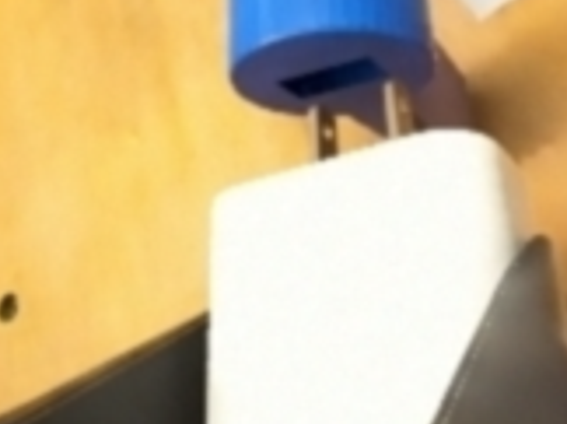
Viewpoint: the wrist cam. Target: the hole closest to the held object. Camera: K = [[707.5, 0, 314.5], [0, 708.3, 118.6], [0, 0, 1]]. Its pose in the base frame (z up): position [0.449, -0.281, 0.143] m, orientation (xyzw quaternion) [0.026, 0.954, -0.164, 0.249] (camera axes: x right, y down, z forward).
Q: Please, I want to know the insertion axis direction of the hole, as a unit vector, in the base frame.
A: [0.09, -1.00, 0.00]

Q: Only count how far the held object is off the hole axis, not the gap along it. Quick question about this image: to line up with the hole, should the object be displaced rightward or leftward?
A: It should be displaced leftward.

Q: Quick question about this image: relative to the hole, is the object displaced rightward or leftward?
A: It's displaced rightward.

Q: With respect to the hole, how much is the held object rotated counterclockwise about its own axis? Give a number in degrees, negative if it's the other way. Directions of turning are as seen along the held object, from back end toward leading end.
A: 2

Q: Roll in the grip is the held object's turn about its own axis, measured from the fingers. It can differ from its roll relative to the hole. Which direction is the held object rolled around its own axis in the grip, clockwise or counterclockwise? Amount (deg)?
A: counterclockwise, 1°

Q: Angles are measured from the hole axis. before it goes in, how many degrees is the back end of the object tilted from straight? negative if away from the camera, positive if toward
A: +7°

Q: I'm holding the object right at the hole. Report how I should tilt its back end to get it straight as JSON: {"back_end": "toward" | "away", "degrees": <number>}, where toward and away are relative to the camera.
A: {"back_end": "away", "degrees": 7}

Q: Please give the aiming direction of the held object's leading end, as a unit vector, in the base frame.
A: [0.14, -0.98, -0.11]

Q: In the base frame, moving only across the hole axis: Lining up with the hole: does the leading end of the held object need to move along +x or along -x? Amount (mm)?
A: +x, 3 mm

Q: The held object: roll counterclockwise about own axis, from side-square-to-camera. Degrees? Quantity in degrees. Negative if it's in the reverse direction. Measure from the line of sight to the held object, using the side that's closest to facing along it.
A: 25
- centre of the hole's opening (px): (332, 79)
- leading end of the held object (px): (358, 96)
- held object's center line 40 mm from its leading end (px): (381, 372)
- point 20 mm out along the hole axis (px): (339, 205)
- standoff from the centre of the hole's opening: 3 mm
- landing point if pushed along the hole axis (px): (356, 76)
